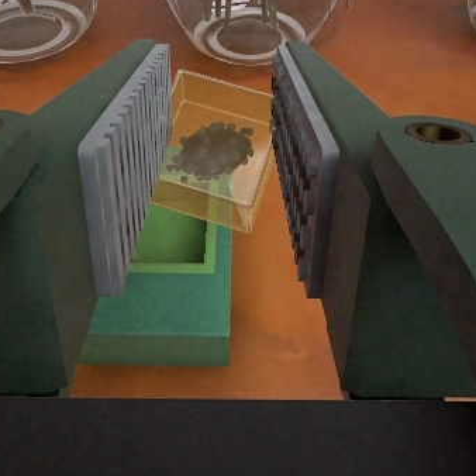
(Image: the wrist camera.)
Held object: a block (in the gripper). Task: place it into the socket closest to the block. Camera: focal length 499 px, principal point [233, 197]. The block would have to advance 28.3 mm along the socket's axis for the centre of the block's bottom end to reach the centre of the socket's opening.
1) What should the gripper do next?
Swing the block's tail end 3° right and 20° farther from the camera, pivoting on its leading end. Roll it 17° counterclockwise, as seen from its tail end. Move the block 17.3 mm left and 7.0 mm farther from the camera. Then guide it straight in.

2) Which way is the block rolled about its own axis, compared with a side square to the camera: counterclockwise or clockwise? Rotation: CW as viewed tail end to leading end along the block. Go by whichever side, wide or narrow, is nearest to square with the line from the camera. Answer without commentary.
clockwise

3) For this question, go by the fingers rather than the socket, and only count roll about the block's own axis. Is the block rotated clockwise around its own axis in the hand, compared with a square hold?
yes

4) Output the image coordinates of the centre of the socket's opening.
[158, 219]

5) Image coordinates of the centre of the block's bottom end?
[214, 163]

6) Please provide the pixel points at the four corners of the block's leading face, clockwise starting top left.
[182, 99], [285, 128], [250, 235], [139, 200]

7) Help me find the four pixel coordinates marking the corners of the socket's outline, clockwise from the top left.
[117, 181], [209, 182], [204, 263], [98, 262]

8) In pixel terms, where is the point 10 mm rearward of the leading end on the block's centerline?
[213, 145]

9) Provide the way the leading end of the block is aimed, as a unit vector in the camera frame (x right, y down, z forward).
[-0.01, 0.38, 0.92]

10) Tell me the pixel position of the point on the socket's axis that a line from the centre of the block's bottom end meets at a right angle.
[147, 151]

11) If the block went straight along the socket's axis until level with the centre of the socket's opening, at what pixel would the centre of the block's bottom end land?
[216, 231]
